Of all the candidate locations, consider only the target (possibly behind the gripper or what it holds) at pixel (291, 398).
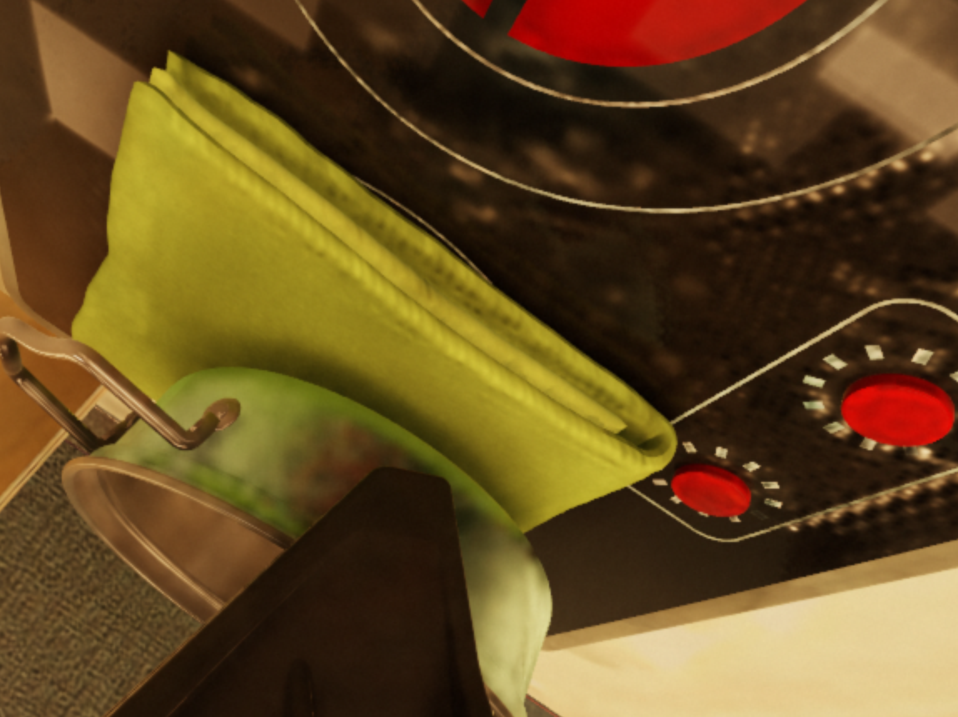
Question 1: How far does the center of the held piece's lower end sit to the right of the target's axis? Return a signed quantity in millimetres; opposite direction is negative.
23.1

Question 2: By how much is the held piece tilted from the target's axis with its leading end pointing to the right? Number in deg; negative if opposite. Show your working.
Leading end at (356, 501)
10 mm back along its center line: (332, 541)
If it were straight, that would be at (332, 541)
The difference has a component of 0.1 px to the left
At about 4.98 px/mm, that's 0.1 / 4.98 = 0.0 mm
Its rear end leans asin(0.0 / 10) = 0° that way
=> 0

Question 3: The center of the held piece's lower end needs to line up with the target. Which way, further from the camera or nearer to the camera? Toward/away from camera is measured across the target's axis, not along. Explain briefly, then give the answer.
Leading end at (356, 501), target at (291, 398)
Gap along the axis ≈ 8.1 mm
Pushed straight on, it lands at (375, 470)
Its miss has a component of 14.0 px further from the camera
Scale that way ≈ 2.01 px/mm
Offset = 14.0 / 2.01 = 7.0 mm
=> Nearer

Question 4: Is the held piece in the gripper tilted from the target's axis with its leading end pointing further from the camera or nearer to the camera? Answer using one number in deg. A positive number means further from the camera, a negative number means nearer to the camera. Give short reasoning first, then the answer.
If it were straight, the held piece would be seen about 68° from end-on
It's seen about 69° from end-on
Its rear end leans 69 - 68 = 1° further from the camera, so its leading end points nearer to the camera
=> -1

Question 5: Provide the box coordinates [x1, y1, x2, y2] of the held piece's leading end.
[189, 361, 548, 615]

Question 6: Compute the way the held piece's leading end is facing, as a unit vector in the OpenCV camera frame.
[0.48, -0.71, 0.52]
